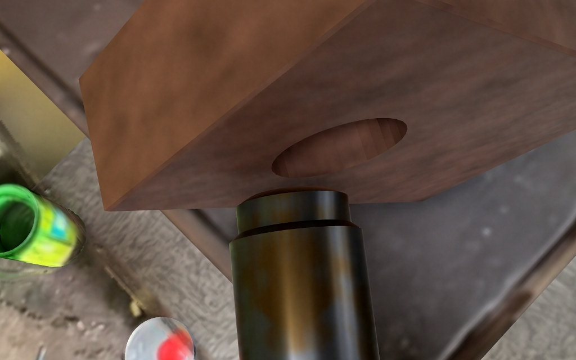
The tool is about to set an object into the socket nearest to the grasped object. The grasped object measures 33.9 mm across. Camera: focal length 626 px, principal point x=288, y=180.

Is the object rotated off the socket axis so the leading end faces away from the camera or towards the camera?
towards
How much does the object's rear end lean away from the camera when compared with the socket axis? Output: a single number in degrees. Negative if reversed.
4
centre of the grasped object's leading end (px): x=291, y=195
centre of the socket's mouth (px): x=339, y=150
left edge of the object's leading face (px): x=239, y=201
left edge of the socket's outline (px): x=272, y=170
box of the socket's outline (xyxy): [271, 117, 407, 177]
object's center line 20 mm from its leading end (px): x=299, y=273
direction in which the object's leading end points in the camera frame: [-0.11, -0.97, 0.21]
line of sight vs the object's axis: 79°
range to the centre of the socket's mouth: 16.6 cm
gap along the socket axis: 8.4 mm
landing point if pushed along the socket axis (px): x=282, y=165
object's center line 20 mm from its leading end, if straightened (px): x=312, y=269
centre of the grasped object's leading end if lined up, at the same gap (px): x=348, y=179
